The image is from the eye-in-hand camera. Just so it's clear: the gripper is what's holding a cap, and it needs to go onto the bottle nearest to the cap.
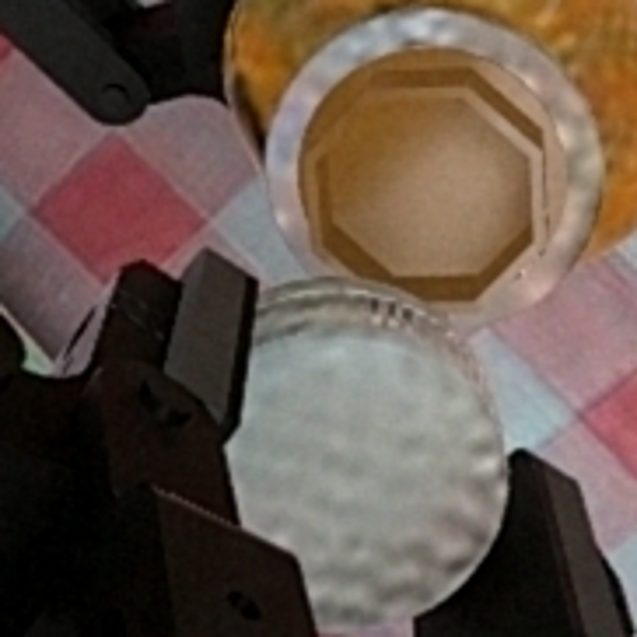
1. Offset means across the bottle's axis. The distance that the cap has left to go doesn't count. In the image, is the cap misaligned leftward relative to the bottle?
Yes

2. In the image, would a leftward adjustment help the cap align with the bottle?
No

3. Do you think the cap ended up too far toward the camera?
No

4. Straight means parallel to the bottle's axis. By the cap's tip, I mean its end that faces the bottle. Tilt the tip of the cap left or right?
Right

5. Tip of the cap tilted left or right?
Left
